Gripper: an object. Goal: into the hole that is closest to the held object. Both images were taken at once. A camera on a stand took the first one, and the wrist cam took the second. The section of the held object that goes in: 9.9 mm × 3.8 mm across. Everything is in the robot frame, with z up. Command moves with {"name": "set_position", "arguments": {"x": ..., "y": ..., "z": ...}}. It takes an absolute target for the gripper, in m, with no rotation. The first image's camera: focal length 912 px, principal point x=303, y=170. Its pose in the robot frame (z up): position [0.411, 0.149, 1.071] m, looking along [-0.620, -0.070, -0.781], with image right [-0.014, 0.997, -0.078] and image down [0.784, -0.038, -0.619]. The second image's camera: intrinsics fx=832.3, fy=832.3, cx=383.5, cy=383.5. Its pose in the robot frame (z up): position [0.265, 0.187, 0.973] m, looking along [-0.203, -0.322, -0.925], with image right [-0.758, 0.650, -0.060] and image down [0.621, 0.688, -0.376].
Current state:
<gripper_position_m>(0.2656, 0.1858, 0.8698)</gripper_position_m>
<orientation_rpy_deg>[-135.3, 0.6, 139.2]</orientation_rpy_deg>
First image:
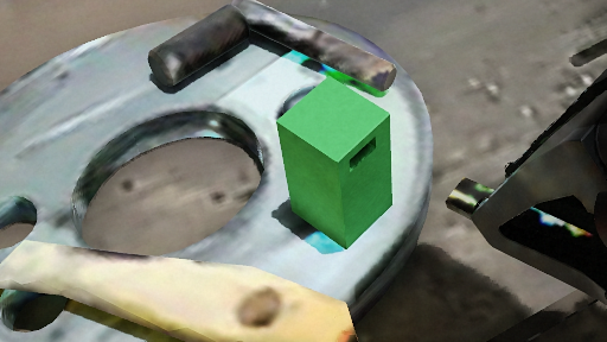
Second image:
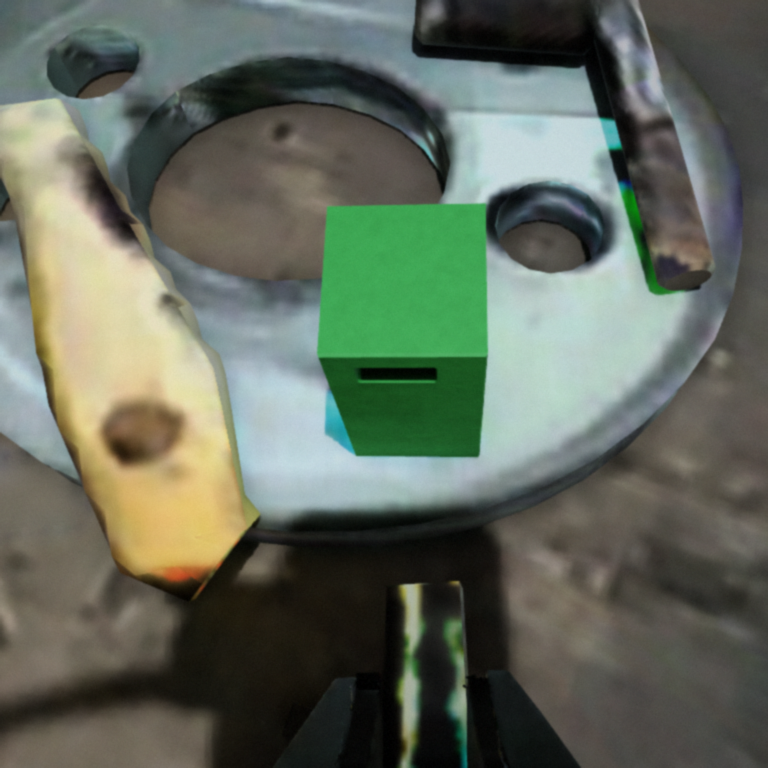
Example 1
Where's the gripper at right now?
(0.2656, 0.1858, 0.8698)
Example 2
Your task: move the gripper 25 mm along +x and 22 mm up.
{"name": "set_position", "arguments": {"x": 0.2906, "y": 0.1858, "z": 0.8918}}
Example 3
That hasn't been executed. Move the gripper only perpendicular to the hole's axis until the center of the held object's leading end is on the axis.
{"name": "set_position", "arguments": {"x": 0.2690, "y": 0.1826, "z": 0.8672}}
